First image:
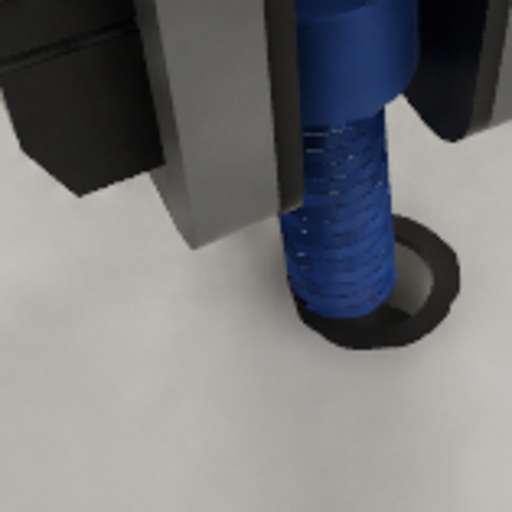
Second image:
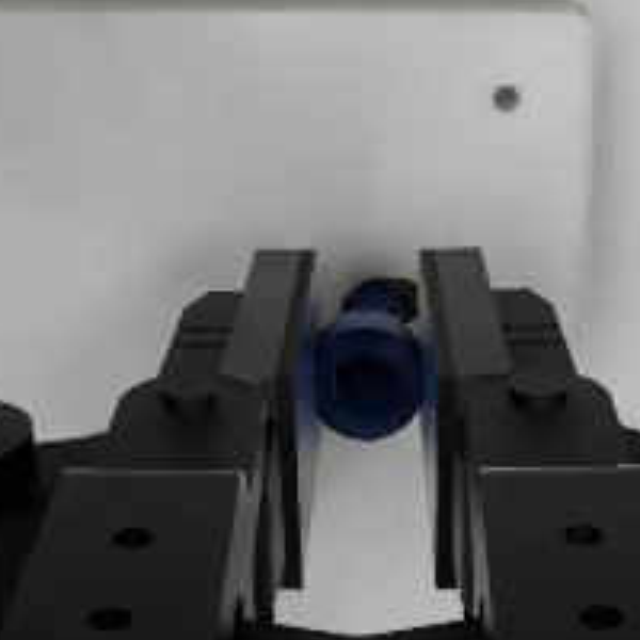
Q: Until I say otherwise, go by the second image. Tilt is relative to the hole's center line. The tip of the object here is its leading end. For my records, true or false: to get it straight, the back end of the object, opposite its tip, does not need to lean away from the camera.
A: False
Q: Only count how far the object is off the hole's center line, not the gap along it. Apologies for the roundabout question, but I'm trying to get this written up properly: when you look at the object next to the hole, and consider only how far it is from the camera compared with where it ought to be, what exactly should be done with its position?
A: Move it farther from the camera
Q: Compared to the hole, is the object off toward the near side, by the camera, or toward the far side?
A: Toward the near side, 0.8 mm.
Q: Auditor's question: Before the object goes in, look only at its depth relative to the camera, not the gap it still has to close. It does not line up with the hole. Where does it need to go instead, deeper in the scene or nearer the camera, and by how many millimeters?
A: Deeper in the scene, 0.8 mm
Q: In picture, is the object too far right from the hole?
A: No
